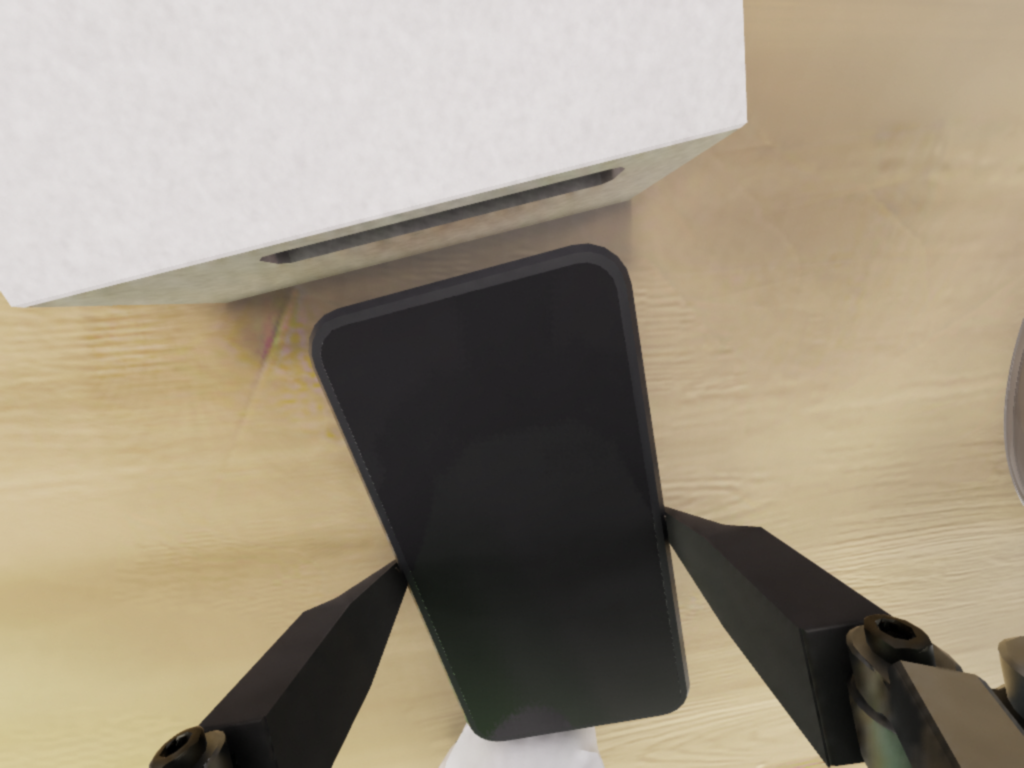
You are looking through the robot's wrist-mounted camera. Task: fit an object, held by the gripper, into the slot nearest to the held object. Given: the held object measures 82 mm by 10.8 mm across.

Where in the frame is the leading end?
(454, 278)
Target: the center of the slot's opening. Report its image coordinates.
(446, 217)
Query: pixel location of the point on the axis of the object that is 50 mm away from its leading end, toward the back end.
(505, 455)
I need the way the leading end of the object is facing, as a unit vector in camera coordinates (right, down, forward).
[-0.25, -0.93, -0.27]
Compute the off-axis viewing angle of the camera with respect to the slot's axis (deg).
77°
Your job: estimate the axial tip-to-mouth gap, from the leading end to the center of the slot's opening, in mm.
13.0 mm
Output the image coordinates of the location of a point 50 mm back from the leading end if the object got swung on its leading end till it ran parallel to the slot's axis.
(504, 454)
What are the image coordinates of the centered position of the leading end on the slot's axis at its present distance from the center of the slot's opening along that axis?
(462, 275)
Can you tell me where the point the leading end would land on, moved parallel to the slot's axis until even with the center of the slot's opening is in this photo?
(438, 221)
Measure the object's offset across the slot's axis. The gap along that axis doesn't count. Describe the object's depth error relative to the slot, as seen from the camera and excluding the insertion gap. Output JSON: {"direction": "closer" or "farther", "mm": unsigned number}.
{"direction": "farther", "mm": 2.0}
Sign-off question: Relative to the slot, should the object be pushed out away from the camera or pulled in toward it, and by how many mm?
In toward the camera, 2.0 mm
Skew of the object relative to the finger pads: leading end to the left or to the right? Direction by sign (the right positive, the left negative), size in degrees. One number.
-1
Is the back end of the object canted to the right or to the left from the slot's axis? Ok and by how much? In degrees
0°
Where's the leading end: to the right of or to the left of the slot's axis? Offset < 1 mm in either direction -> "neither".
Left
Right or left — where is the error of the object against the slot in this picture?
Left
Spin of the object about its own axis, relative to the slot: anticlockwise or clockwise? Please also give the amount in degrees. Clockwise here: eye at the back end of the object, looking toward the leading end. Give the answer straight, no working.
Anticlockwise, 6°
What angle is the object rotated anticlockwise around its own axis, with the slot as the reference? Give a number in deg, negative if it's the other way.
+6
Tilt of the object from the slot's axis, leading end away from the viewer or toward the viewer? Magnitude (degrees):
Away, 1°
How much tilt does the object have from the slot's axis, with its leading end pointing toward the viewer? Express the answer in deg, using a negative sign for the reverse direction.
-1
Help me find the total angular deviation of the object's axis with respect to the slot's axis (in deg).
1°
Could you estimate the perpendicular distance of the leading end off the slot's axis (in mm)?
3.0 mm
